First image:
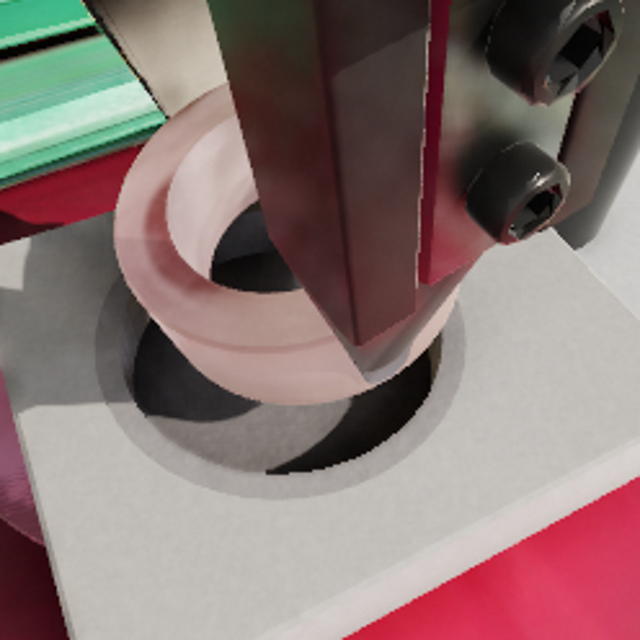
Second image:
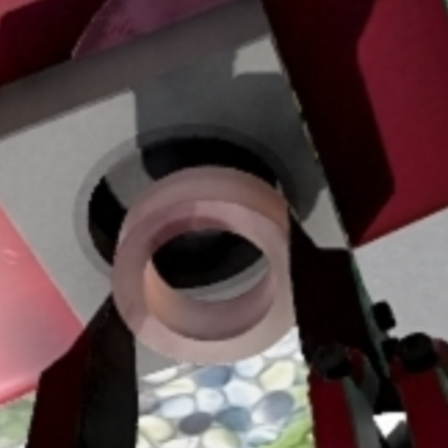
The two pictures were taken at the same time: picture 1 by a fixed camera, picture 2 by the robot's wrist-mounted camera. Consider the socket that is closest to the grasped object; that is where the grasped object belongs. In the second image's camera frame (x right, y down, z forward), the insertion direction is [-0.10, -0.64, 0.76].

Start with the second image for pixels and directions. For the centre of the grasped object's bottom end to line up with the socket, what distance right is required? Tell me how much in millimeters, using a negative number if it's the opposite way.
-4

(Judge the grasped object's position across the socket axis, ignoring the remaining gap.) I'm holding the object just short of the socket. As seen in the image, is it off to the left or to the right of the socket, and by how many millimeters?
To the right, 4 mm

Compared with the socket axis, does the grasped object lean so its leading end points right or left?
Right

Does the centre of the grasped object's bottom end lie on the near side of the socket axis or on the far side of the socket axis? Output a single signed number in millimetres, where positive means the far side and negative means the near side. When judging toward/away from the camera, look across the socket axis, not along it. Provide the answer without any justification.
5

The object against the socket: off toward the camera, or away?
away

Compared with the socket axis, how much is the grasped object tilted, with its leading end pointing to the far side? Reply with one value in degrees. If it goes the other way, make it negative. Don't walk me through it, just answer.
13

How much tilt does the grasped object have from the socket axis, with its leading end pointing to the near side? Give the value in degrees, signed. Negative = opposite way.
-13
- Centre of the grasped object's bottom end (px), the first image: (307, 262)
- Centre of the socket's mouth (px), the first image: (281, 322)
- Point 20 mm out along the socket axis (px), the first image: (278, 223)
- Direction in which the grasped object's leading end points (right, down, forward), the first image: [0.17, 0.47, 0.86]
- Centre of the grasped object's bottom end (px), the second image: (211, 248)
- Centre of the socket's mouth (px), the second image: (186, 217)
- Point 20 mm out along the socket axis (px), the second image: (194, 276)
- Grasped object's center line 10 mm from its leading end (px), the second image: (210, 271)
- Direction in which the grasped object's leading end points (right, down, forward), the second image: [0.03, -0.48, 0.88]
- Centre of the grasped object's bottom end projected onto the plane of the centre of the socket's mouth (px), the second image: (207, 229)
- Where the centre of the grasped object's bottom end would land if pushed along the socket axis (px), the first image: (307, 293)

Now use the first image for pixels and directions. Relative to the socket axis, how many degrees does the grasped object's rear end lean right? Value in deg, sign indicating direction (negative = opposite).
-11

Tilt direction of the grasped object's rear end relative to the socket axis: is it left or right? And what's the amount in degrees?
Left, 11 degrees
